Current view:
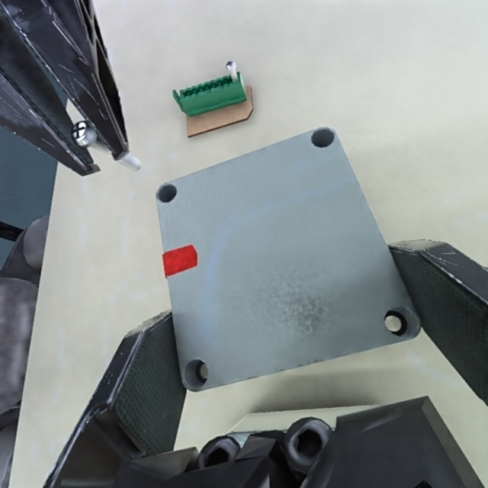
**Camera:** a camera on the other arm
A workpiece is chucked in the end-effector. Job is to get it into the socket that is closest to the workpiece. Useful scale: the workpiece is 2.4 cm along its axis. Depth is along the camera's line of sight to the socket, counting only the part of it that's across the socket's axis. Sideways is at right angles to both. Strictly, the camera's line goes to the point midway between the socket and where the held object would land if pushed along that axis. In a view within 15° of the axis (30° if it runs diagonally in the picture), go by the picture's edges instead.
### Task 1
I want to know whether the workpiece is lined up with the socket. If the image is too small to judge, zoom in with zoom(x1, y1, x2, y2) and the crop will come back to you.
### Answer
zoom(10, 60, 190, 240)
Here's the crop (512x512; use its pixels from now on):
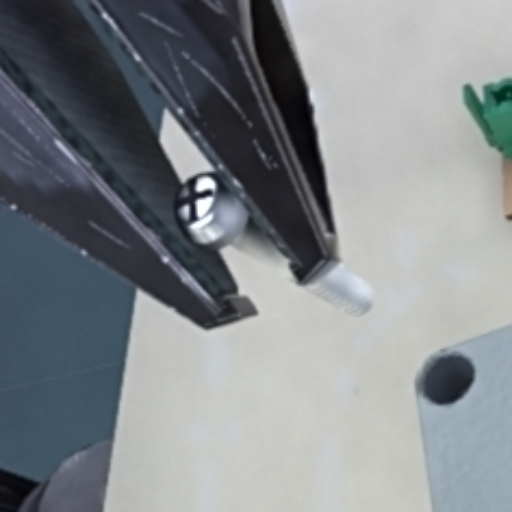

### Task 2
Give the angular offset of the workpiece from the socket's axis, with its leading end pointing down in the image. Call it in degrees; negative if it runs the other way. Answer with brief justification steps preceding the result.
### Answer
Leading end at (362, 301)
20 mm back along its center line: (227, 219)
If it were straight, that would be at (238, 188)
The difference has a component of 30.1 px down in the image
At about 10.58 px/mm, that's 30.1 / 10.58 = 2.8 mm
Its back end leans asin(2.8 / 20) = 8° that way, so its leading end points up in the image
Final answer: -8

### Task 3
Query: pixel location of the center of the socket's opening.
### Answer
(447, 378)

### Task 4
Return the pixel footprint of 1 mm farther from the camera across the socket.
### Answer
5.7

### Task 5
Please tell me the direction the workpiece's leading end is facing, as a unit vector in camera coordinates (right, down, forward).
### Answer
[0.29, 0.13, 0.95]

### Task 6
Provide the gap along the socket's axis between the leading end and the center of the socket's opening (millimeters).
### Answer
20.6

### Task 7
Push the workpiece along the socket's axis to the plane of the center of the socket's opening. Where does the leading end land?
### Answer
(449, 380)
